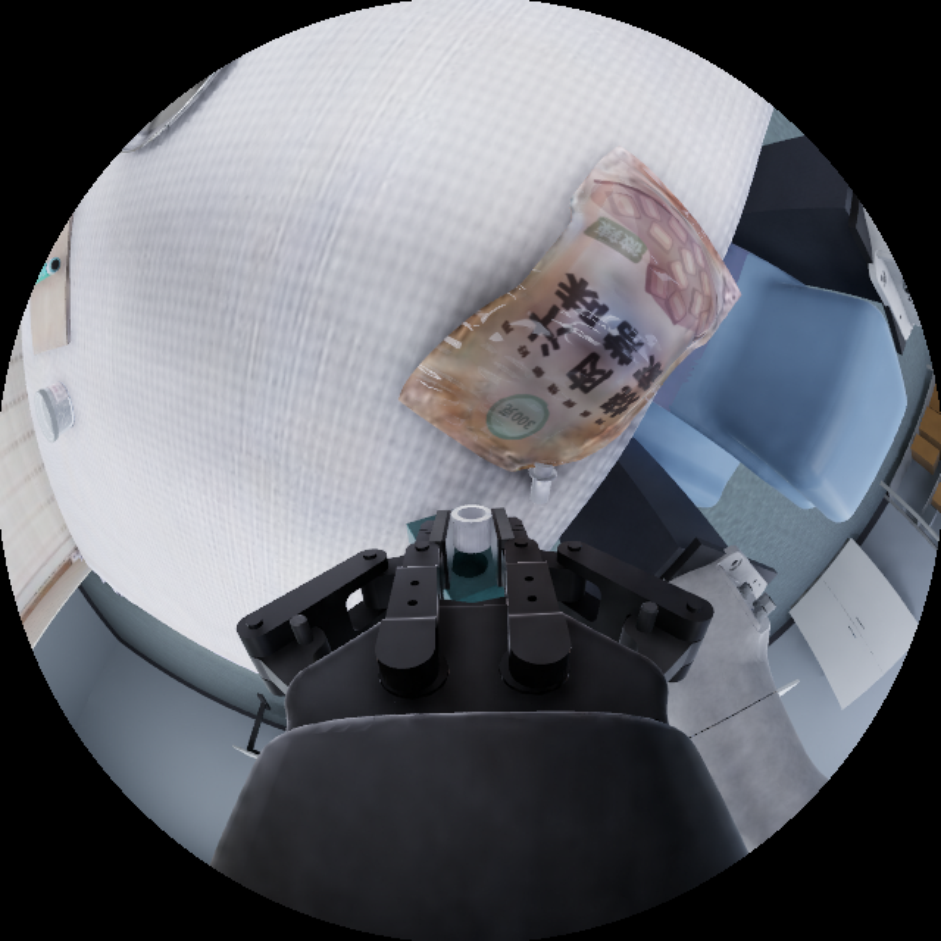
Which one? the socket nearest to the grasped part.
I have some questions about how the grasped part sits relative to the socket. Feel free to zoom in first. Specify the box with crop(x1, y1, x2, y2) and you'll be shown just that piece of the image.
crop(400, 430, 550, 580)
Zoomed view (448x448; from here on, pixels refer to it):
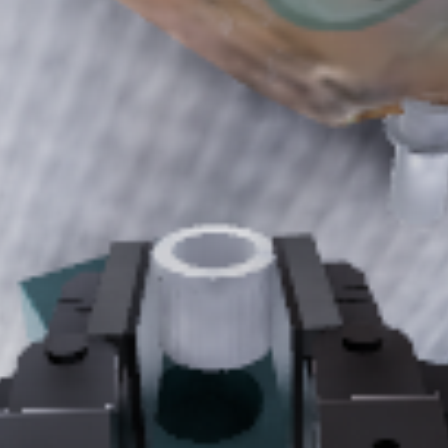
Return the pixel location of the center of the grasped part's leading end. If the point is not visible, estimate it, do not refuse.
(215, 342)
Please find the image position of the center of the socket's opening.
(205, 399)
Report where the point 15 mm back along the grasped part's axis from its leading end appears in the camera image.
(214, 258)
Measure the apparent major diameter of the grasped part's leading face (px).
116 px
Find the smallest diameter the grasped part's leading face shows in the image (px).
57 px
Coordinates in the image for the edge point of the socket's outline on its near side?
(205, 442)
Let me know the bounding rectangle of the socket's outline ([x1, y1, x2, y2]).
[147, 359, 263, 442]
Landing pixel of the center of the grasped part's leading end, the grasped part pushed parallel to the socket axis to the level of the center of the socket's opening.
(215, 401)
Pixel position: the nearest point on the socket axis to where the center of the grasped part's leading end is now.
(205, 339)
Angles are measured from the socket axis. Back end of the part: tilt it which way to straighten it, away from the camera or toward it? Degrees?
Toward the camera, 13°
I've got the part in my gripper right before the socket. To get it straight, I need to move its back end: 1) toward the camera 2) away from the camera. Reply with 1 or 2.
1
